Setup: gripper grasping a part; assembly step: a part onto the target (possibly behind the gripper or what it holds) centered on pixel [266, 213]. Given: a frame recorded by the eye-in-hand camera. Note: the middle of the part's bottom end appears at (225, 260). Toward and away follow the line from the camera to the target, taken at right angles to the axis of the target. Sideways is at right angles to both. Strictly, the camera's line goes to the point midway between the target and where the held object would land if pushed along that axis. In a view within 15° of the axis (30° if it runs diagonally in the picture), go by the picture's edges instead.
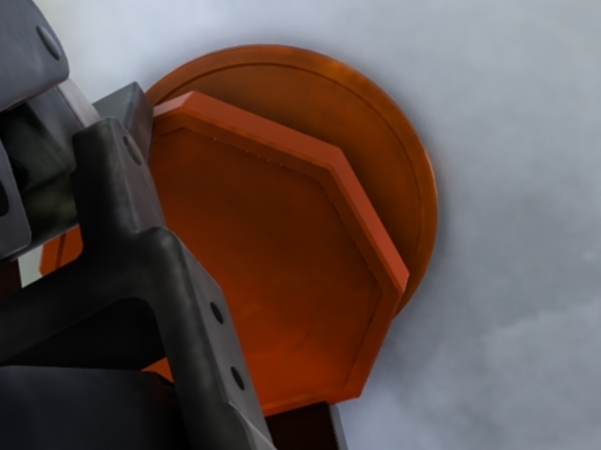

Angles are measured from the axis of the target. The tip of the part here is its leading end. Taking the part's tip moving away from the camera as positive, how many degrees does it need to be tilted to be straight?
12°

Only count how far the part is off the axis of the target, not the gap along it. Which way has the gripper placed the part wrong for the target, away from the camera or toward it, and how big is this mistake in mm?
Away from the camera, 6.3 mm.

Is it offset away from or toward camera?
Away
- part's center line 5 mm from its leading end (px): (216, 276)
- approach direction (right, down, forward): [0.08, -0.29, 0.95]
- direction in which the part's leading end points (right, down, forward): [0.20, -0.45, 0.87]
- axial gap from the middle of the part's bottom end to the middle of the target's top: 13.3 mm
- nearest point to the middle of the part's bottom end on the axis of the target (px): (254, 239)
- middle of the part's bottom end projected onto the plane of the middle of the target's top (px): (239, 233)
